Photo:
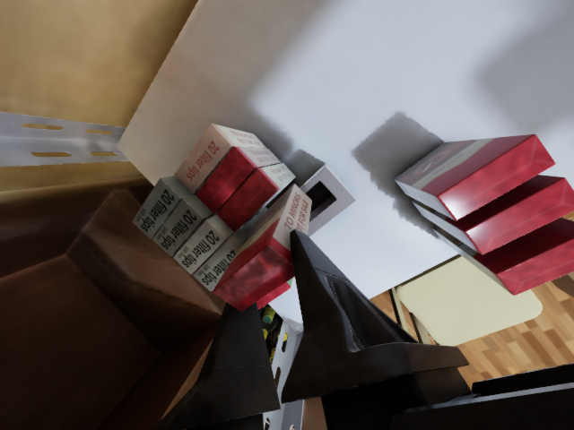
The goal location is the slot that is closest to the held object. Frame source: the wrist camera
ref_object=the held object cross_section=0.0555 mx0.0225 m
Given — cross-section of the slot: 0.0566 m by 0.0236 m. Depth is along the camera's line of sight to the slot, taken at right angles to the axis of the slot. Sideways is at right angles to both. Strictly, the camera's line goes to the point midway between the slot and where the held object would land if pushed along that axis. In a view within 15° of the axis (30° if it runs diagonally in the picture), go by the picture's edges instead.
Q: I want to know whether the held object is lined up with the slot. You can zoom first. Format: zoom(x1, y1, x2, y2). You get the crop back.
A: zoom(210, 150, 390, 330)
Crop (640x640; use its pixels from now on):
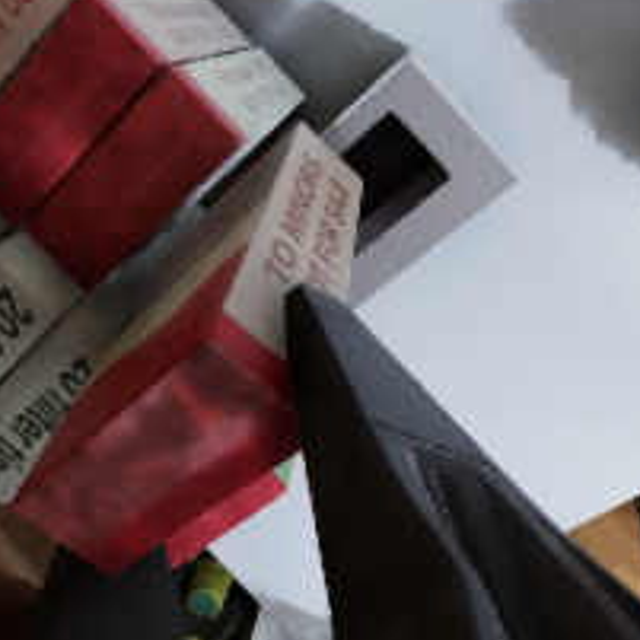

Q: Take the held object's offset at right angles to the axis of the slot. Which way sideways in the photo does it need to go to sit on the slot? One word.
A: right

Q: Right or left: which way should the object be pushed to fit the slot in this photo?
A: It should be pushed to the right.

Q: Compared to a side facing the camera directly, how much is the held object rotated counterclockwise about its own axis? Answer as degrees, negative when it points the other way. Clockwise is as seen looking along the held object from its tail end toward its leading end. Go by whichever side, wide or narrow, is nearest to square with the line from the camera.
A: -22

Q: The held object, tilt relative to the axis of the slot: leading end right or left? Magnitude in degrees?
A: left, 6°

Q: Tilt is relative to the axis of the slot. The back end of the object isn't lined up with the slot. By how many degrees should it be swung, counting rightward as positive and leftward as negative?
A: -6°

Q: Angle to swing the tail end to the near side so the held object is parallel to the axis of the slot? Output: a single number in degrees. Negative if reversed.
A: 9

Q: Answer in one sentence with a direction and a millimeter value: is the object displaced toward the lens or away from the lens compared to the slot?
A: It is displaced 10.2 mm away from the lens.
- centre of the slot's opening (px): (340, 213)
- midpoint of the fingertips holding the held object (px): (205, 390)
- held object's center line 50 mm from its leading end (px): (212, 330)
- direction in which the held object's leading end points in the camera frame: [0.17, -0.47, 0.86]

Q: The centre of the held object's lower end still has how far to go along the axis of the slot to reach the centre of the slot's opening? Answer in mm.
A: Can't tell exactly at this size: about 0 to 13 mm. A closer look would help.
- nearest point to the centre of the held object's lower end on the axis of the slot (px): (337, 220)
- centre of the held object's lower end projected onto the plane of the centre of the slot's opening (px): (264, 210)
